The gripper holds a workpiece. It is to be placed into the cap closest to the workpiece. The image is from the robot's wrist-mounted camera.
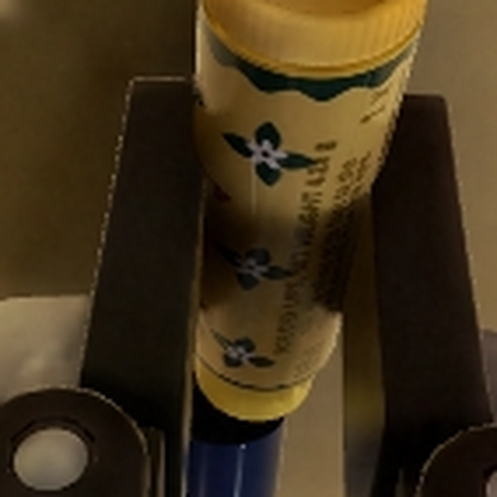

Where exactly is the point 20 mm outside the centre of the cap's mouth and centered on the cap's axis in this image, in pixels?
[229, 261]

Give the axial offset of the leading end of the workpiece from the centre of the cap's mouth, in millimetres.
4 mm

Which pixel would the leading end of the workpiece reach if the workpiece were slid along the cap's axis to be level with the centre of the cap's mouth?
[250, 399]

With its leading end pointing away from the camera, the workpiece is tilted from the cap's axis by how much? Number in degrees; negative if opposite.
20.2

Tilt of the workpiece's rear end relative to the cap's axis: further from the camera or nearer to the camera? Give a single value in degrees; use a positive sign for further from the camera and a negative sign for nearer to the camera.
-20.2

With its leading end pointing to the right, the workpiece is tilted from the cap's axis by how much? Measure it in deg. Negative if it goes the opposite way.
-1.5
